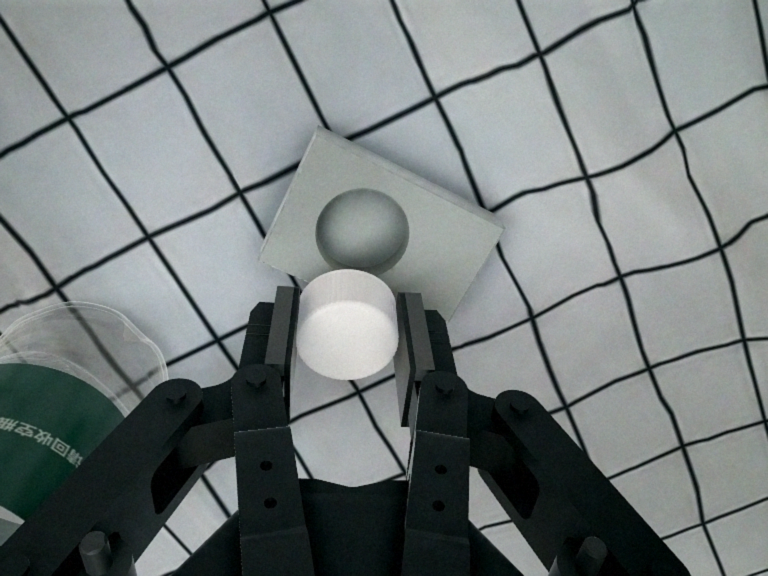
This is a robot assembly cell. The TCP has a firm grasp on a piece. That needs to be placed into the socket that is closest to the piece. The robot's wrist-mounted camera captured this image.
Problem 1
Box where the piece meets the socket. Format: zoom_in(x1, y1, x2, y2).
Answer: zoom_in(190, 140, 520, 470)
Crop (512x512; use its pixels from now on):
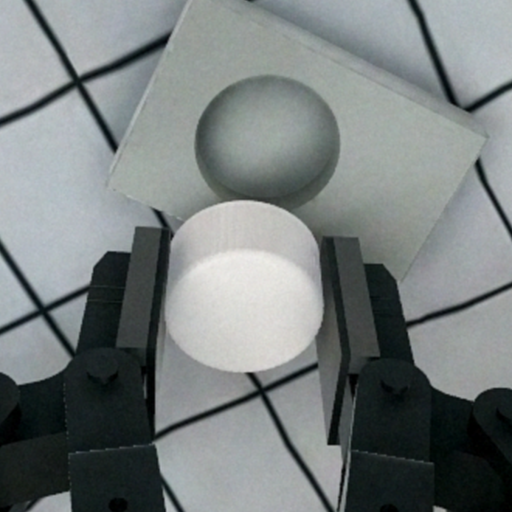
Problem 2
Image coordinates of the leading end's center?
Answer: [243, 263]
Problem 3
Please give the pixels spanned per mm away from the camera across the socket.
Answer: 4.3
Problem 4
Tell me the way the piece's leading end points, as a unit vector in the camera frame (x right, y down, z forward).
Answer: [-0.05, -0.58, 0.81]
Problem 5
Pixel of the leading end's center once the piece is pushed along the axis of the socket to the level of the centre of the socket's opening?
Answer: [241, 219]
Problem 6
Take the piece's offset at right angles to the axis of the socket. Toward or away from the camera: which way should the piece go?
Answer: Toward the camera
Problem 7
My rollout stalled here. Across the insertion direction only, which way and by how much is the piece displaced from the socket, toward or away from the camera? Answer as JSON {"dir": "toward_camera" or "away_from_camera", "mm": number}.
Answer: {"dir": "away_from_camera", "mm": 16.7}
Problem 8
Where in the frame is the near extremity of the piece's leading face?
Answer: [236, 200]
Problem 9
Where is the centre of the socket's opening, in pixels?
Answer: [267, 146]
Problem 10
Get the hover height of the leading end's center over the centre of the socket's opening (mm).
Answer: 23.6 mm
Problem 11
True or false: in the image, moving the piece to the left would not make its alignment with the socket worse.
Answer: False
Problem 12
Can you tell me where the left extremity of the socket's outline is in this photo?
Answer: [194, 152]
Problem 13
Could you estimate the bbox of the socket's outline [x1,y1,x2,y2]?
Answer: [194, 75, 340, 214]
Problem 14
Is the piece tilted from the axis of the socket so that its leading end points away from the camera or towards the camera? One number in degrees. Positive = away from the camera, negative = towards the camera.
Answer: -12
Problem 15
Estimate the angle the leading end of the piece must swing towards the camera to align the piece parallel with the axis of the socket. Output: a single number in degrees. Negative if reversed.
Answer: -12
